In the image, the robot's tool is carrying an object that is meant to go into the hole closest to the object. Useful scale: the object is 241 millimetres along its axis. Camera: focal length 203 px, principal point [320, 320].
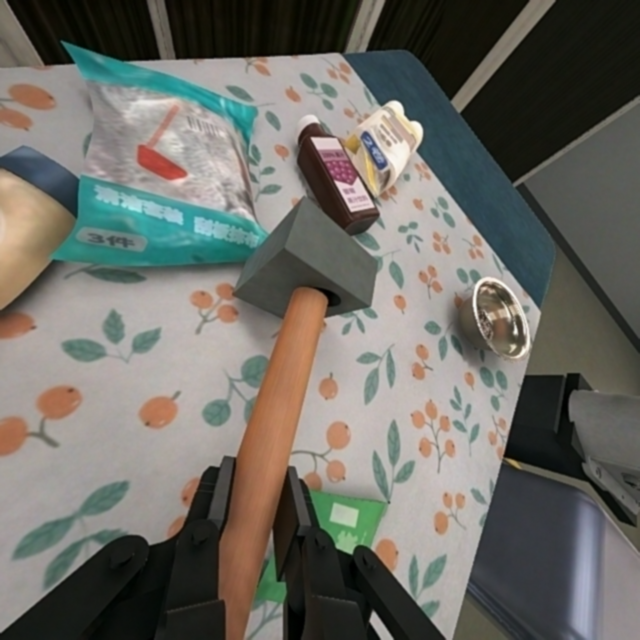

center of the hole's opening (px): [322, 297]
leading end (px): [311, 296]
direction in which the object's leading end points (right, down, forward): [0.23, -0.89, 0.39]
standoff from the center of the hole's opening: 1.9 mm
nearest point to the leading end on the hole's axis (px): [322, 299]
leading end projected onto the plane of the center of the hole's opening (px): [311, 294]
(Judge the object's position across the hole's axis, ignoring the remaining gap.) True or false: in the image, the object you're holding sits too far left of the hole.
True
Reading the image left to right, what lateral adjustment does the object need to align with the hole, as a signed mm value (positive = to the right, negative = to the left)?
+8.5 mm
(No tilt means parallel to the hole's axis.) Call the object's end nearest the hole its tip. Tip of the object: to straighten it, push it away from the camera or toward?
Toward
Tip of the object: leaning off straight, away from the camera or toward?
Away
